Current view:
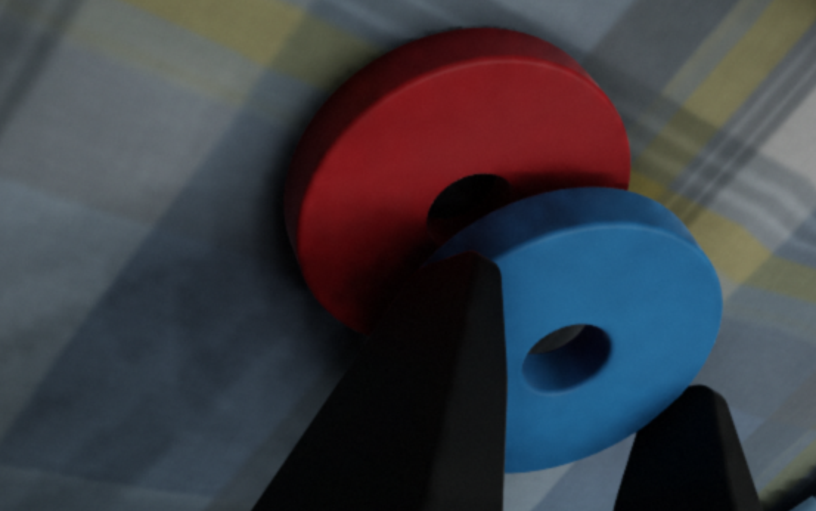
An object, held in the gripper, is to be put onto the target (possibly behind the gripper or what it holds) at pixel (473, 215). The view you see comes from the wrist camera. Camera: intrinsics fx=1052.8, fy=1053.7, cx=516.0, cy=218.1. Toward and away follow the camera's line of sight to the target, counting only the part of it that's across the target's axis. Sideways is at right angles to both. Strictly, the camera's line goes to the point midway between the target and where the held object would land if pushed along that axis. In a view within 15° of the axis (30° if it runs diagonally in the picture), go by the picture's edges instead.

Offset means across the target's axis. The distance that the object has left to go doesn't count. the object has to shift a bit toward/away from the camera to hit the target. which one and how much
toward, 18.2 mm
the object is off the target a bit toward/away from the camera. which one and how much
away, 18.2 mm
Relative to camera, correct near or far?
Near
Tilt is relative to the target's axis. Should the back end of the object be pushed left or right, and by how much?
Right, 3°
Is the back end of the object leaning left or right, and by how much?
Left, 3°
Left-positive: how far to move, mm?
1.3 mm
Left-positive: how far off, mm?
-1.3 mm
